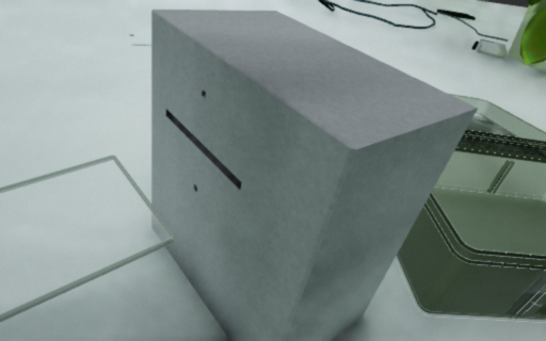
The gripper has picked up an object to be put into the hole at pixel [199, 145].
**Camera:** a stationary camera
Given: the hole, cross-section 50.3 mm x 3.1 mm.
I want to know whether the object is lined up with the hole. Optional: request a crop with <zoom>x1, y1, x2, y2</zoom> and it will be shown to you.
<zoom>0, 10, 330, 340</zoom>
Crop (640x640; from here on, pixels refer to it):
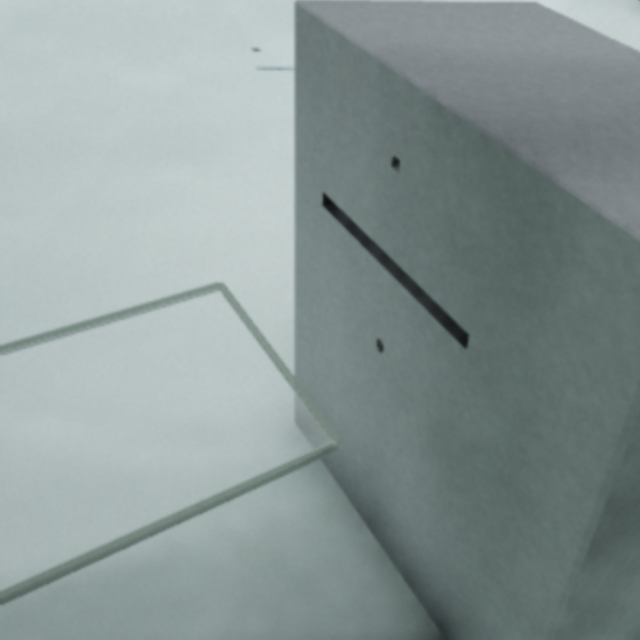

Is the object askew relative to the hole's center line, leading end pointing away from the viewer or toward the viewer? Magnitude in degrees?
3 degrees toward

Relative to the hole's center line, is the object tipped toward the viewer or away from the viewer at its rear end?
Away

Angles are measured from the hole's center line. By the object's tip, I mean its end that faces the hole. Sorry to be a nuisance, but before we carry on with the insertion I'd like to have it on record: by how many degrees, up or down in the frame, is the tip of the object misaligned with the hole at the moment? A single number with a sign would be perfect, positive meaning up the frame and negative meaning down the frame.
+4°

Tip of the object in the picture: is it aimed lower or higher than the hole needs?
higher

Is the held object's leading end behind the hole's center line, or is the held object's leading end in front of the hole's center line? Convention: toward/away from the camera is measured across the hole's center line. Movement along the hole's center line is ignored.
Behind

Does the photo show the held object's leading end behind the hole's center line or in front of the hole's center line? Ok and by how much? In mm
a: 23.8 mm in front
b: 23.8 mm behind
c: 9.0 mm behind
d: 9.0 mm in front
c

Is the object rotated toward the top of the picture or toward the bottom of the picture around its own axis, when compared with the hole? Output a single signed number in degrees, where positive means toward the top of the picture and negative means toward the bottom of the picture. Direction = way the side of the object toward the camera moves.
1

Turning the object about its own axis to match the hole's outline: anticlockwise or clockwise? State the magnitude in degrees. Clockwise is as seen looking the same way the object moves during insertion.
1 degree clockwise

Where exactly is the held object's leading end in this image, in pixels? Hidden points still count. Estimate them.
[276, 355]

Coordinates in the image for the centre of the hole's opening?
[387, 262]

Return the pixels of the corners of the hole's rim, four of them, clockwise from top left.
[322, 191], [469, 335], [466, 350], [322, 205]

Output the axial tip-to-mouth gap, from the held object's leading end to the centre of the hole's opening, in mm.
20.5

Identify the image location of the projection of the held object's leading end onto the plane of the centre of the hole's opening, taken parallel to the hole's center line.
[381, 324]
